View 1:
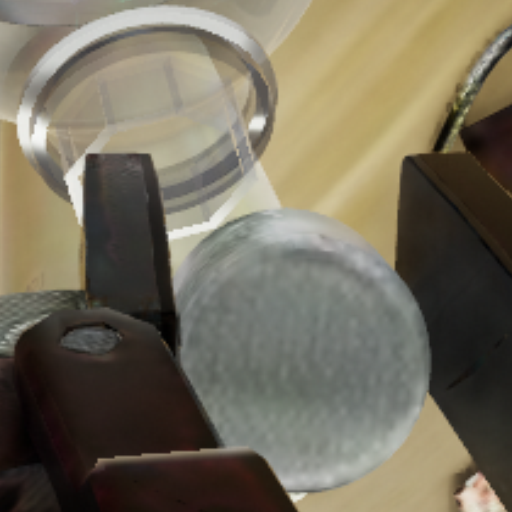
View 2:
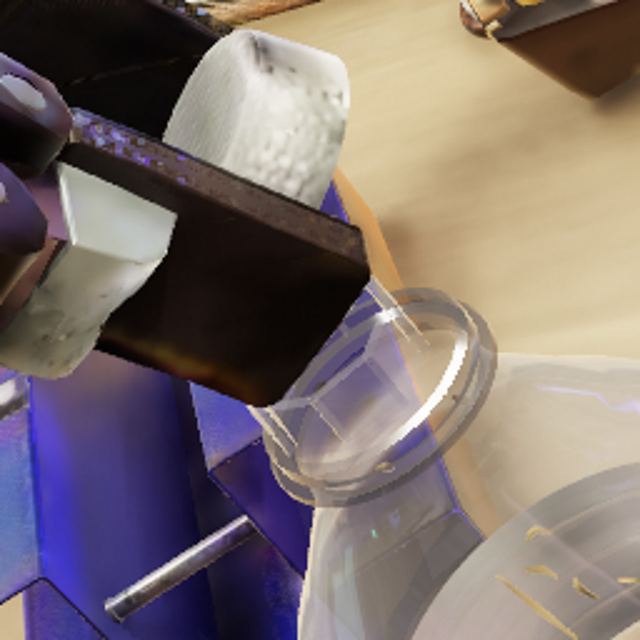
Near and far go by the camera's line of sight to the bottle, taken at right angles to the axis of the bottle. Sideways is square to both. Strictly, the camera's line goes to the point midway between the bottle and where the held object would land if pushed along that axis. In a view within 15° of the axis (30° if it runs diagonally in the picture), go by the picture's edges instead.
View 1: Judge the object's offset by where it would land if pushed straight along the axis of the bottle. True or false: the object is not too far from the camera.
False
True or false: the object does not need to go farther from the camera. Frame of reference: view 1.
True
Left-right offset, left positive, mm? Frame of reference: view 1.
-7.8 mm
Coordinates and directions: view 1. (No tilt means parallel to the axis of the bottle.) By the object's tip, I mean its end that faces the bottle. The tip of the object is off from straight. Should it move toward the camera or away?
toward
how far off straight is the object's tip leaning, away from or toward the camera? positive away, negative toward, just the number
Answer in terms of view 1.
+29°
